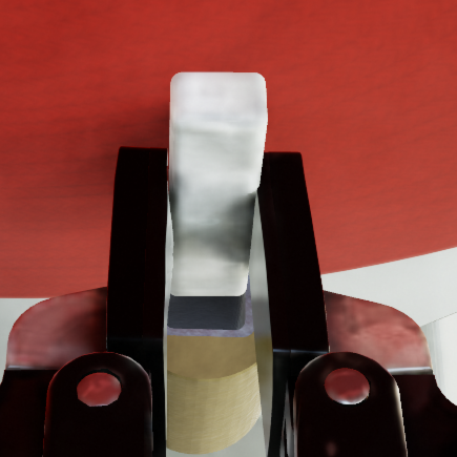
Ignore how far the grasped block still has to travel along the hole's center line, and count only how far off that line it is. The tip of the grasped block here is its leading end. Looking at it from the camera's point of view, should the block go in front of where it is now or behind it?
behind

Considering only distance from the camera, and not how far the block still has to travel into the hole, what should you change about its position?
Move it farther from the camera

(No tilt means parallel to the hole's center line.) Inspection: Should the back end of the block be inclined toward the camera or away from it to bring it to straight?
The back end should be inclined 4.6° toward the camera.

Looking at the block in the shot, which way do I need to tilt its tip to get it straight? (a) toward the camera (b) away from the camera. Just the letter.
b

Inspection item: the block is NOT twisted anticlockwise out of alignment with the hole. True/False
False

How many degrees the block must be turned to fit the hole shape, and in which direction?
1.8° clockwise

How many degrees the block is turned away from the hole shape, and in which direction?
1.8° counterclockwise
